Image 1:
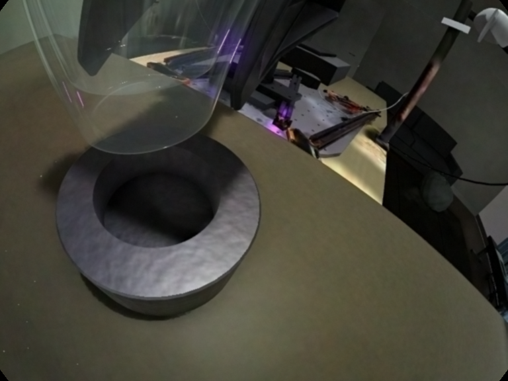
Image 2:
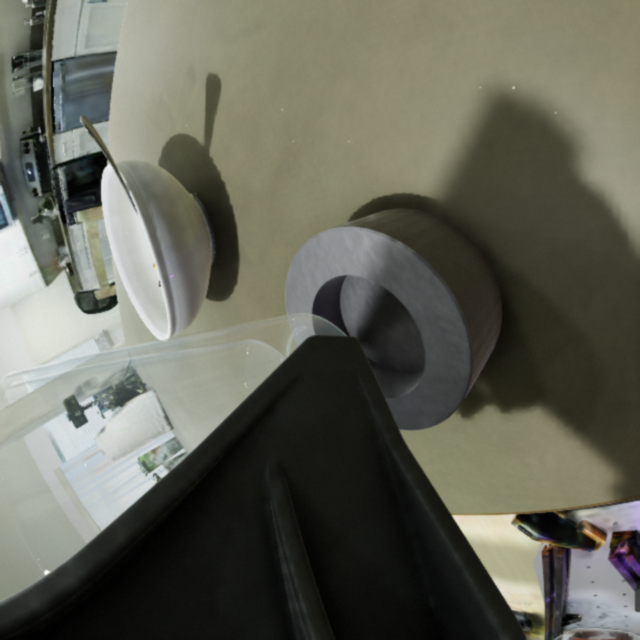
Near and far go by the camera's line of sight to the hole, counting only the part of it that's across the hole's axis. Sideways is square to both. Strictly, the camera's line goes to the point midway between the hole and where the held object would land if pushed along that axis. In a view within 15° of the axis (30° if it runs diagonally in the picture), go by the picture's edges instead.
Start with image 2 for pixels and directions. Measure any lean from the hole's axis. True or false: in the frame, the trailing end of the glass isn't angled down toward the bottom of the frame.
True

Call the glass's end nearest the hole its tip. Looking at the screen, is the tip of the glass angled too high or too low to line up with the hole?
Too low

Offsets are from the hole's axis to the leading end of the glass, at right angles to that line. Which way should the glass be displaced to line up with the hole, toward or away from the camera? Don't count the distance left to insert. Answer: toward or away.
away

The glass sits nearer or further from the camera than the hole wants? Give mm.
Nearer, 9.3 mm.

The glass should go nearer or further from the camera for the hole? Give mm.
Further, 9.3 mm.
